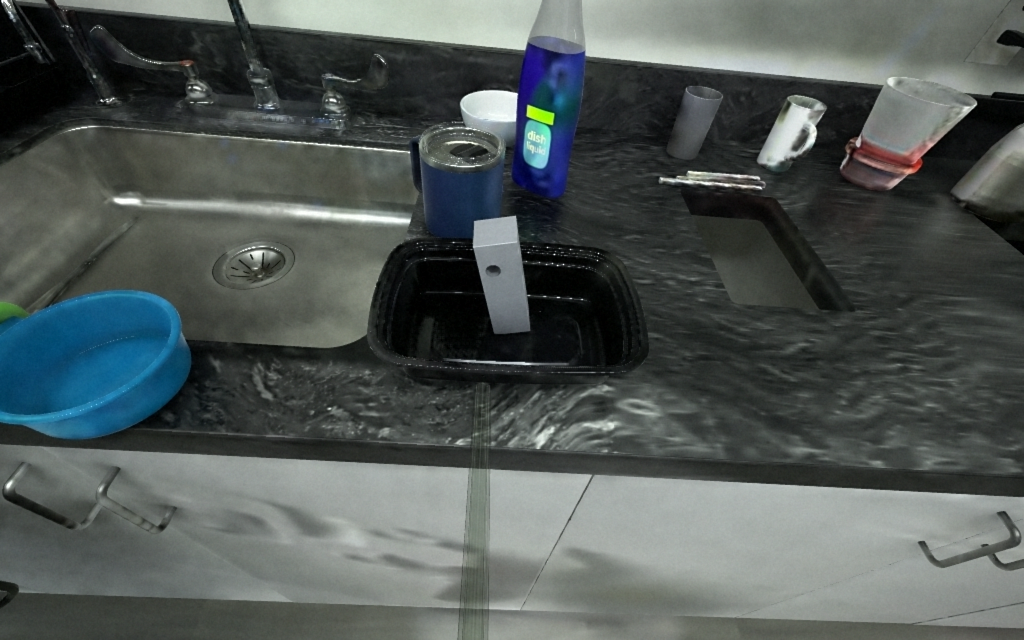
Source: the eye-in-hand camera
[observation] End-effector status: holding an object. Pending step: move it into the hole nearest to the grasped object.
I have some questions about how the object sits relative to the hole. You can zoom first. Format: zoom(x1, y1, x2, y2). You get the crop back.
zoom(340, 190, 600, 450)
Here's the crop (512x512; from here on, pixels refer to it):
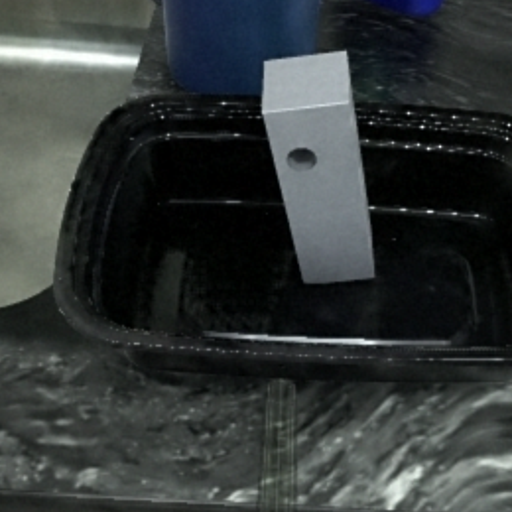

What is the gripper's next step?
Tilt the object's tail end 19° away from the viewer, pivoting on its leading end. Move the object 6.5 mm to the right and 2.3 mm away from the viewer. Then push it straight in.
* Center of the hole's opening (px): (301, 159)
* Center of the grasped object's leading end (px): (281, 391)
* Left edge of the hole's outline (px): (286, 159)
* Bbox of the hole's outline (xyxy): [286, 147, 316, 171]
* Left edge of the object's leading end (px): (264, 391)
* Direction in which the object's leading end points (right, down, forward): [-0.04, -0.47, 0.88]
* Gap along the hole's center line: 113.1 mm
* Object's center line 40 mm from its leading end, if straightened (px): (278, 511)
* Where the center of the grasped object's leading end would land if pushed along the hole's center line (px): (285, 155)
